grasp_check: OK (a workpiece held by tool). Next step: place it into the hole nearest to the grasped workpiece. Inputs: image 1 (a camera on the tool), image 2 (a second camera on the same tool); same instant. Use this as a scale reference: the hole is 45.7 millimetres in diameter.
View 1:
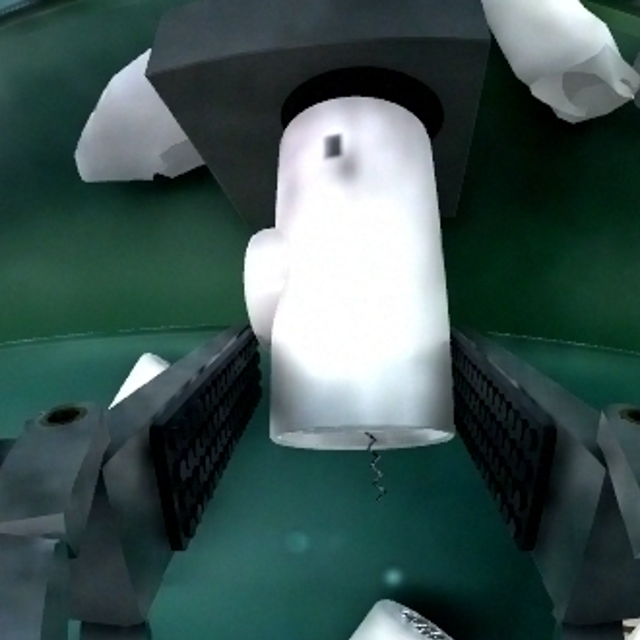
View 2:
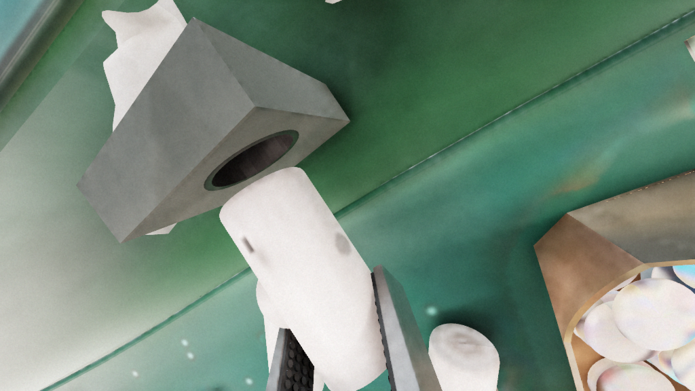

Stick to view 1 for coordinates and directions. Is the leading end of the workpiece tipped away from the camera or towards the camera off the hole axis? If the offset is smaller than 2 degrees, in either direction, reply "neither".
Away
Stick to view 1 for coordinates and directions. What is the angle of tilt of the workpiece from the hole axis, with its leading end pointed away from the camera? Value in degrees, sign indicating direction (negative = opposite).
5
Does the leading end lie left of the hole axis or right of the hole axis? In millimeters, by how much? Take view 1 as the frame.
2.4 mm left
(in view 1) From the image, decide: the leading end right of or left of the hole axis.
Left
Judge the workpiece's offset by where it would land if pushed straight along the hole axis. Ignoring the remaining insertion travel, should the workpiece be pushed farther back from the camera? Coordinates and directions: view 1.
Yes.
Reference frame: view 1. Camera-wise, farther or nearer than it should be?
Nearer
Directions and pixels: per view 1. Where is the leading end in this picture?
(355,142)
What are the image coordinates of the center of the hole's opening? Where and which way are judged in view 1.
(362,119)
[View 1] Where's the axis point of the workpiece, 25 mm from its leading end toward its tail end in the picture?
(357,206)
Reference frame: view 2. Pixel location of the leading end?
(261,190)
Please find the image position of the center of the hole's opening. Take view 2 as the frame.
(255,161)
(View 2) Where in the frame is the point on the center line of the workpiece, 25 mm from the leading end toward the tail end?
(289,232)
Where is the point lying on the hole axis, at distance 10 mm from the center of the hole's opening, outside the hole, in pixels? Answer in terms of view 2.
(266,177)
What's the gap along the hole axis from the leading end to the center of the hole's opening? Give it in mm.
14.8 mm
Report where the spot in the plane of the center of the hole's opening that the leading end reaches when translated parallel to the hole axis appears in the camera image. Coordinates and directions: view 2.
(244,165)
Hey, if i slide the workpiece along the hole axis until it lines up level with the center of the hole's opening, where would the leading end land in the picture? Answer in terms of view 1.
(354,107)
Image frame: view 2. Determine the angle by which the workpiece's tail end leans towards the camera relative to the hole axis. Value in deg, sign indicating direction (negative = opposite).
5
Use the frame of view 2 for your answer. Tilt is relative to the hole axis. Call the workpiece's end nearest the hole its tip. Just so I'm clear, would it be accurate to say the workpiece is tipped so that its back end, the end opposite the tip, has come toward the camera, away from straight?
Yes
